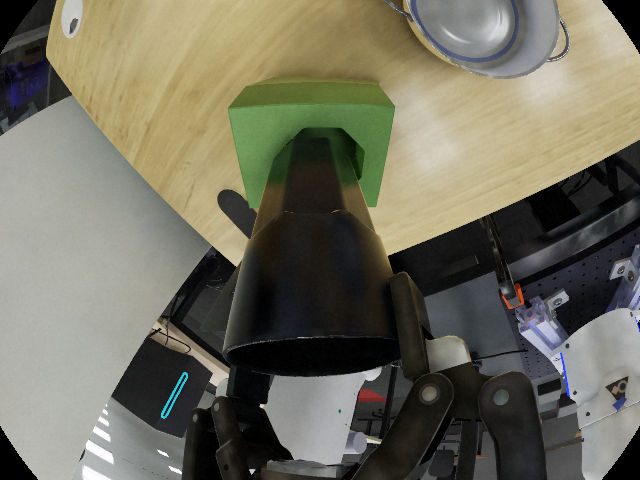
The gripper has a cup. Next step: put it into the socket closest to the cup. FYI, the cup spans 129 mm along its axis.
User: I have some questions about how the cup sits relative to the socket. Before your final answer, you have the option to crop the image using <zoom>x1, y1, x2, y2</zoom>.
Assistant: <zoom>140, 50, 510, 420</zoom>
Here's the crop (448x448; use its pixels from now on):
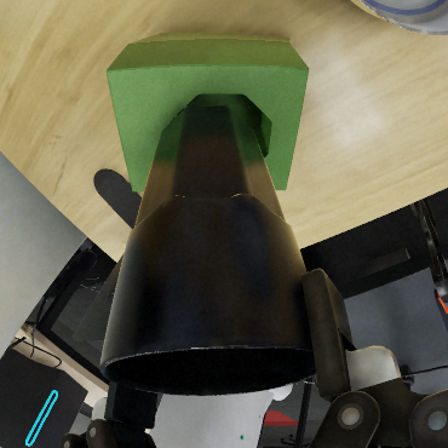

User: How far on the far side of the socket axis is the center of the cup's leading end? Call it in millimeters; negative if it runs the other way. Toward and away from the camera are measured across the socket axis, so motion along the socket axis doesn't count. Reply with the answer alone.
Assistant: 0.9

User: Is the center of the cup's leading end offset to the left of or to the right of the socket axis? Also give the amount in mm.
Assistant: left, 7.9 mm

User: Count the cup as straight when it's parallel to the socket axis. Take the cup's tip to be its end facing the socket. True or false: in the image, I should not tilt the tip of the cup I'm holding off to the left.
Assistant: True

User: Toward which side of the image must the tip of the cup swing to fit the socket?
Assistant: Right

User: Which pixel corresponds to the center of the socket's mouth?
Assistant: (220, 138)

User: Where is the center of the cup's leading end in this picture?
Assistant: (207, 143)

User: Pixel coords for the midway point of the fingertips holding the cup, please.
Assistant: (217, 300)

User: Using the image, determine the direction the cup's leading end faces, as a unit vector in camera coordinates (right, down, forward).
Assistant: [-0.05, -0.78, 0.63]

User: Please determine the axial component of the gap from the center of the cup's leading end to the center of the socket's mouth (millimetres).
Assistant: 4.5 mm

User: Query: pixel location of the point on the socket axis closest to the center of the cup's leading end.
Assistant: (221, 142)

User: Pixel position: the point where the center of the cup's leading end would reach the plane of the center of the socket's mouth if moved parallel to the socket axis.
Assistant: (207, 139)
